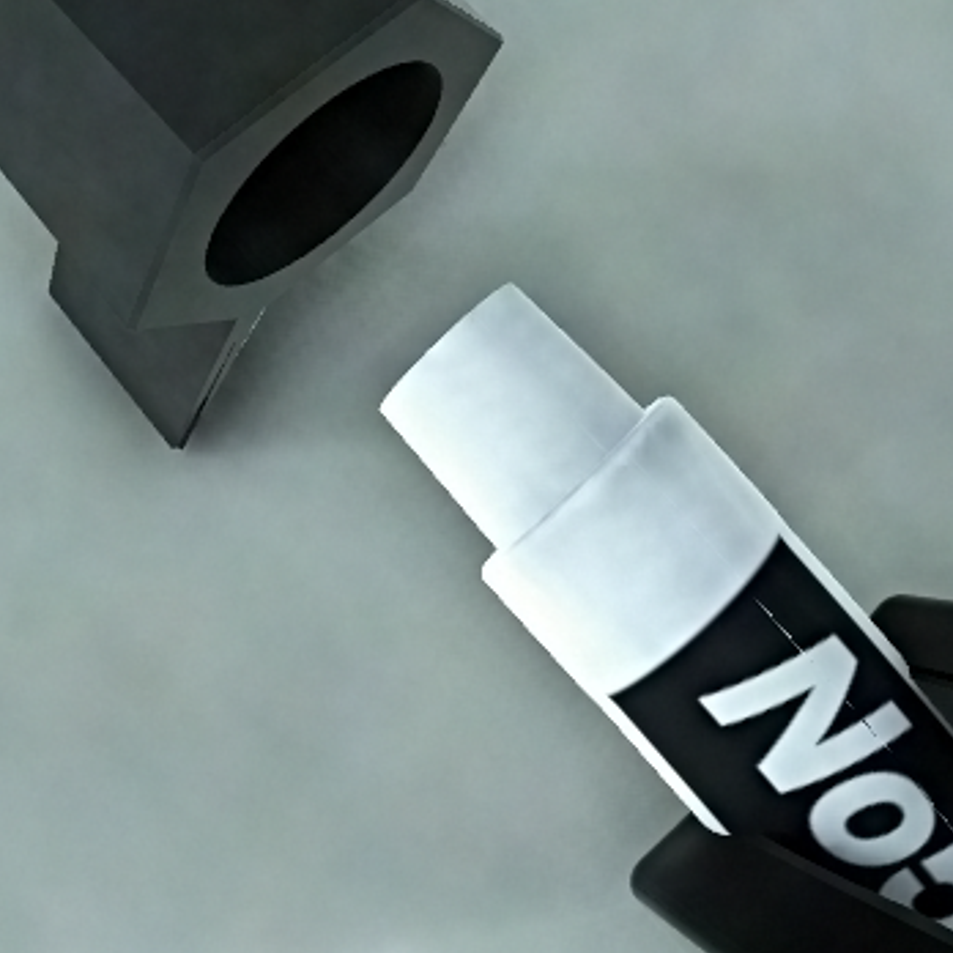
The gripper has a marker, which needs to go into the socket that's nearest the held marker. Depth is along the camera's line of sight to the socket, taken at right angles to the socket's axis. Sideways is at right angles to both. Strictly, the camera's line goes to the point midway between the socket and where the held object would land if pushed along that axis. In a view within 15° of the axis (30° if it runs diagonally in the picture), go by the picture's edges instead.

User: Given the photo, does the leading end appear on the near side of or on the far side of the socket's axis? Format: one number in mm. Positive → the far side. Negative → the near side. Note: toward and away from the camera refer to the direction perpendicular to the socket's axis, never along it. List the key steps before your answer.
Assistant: Leading end at [447, 347], socket at [328, 178]
Gap along the axis ≈ 14.9 mm
Pushed straight in, it lands at [302, 188]
Its miss has a component of 10.5 px to the near side
Scale that way ≈ 4.88 px/mm
Offset = 10.5 / 4.88 = 2.2 mm
So: -2.2
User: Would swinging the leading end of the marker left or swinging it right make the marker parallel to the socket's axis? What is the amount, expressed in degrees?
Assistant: 2° right
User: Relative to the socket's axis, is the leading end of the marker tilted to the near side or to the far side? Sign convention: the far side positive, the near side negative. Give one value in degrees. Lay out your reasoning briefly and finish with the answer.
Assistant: If it were straight, the marker would be seen about 81° from end-on
It's seen about 84° from end-on
Its rear end leans 84 - 81 = 3° to the far side, so its leading end points to the near side
So: -3
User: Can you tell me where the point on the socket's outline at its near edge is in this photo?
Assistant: [288, 133]
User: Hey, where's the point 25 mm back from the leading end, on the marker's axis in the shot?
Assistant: [704, 627]
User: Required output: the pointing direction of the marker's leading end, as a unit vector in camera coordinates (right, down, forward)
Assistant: [-0.65, -0.72, 0.24]
